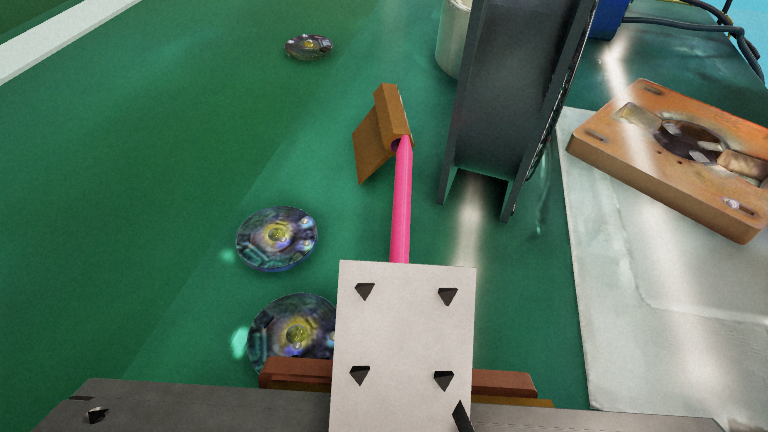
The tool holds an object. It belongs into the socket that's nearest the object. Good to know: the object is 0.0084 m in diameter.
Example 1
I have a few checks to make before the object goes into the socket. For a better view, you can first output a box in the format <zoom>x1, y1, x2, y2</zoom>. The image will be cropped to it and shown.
<zoom>340, 90, 440, 190</zoom>
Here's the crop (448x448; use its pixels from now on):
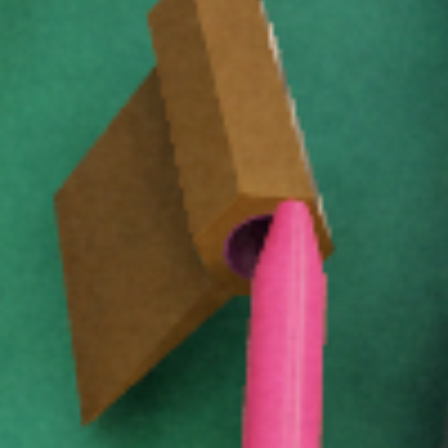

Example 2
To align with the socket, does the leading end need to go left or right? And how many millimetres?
left, 4.2 mm

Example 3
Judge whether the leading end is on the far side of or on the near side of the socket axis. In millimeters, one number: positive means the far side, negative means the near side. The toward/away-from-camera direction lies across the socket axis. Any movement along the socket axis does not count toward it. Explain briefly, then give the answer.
Leading end at (292, 212), socket at (264, 247)
Gap along the axis ≈ 1.0 mm
Pushed straight in, it lands at (290, 207)
Its miss has a component of 31.8 px to the near side
Scale that way ≈ 6.61 px/mm
Offset = 31.8 / 6.61 = 4.8 mm
Answer: -4.8

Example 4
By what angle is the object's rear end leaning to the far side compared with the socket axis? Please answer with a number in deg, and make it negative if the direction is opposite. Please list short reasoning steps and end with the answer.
If it were straight, the object would be seen about 39° from end-on
It's seen about 44° from end-on
Its rear end leans 44 - 39 = 5° to the far side, so its leading end points to the near side
Answer: 5

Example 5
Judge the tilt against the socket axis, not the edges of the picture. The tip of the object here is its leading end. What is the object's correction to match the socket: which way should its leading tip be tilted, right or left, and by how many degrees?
Left, 12 degrees

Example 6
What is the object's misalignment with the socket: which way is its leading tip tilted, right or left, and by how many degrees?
Right, 12 degrees
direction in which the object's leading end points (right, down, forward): [0.07, -0.82, 0.57]
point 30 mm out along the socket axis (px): (306, 420)
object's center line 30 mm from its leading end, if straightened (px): (338, 386)
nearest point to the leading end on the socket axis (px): (265, 252)
